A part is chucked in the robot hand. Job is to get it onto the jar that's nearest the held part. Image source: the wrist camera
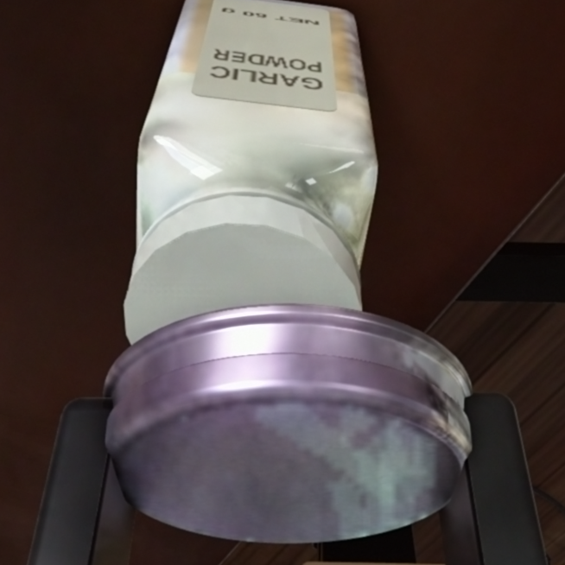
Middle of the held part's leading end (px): (288, 402)
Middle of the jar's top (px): (243, 325)
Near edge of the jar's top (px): (247, 222)
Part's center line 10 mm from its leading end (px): (288, 477)
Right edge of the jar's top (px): (362, 332)
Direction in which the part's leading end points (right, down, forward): [-0.01, -0.83, 0.56]
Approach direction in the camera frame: [0.00, -0.61, 0.79]
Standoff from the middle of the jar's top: 33 mm
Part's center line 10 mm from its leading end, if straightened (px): (287, 461)
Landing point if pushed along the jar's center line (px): (291, 254)
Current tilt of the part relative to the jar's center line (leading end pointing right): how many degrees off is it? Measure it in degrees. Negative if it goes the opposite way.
-2
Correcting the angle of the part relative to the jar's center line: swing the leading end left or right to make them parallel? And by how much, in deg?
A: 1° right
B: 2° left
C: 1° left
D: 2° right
D
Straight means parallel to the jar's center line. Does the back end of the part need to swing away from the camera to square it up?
No
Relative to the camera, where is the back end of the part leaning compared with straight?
Away from the camera
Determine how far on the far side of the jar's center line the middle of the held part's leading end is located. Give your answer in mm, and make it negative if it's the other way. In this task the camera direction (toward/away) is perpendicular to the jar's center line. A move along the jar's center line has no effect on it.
-14
